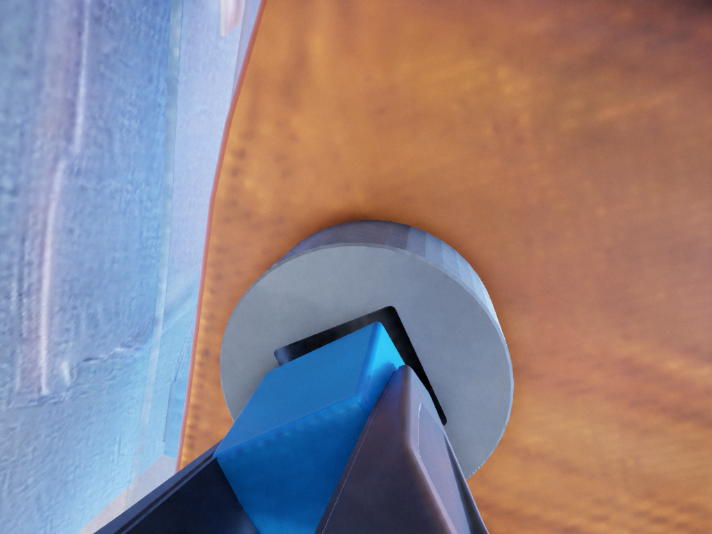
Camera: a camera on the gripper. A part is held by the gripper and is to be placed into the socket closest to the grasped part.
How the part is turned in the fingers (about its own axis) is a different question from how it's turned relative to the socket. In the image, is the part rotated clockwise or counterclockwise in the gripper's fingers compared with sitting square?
counterclockwise
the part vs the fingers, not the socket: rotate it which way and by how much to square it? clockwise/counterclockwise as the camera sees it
clockwise, 5°
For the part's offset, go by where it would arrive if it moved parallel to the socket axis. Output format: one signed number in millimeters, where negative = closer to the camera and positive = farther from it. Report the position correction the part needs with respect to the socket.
-2.3
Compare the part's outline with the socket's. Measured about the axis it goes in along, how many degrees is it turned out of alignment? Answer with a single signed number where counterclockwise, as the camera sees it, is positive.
+4 degrees
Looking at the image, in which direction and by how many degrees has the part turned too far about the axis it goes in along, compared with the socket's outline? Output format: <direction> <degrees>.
counterclockwise 4
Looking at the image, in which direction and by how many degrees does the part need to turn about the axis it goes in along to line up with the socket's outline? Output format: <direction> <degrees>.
clockwise 4
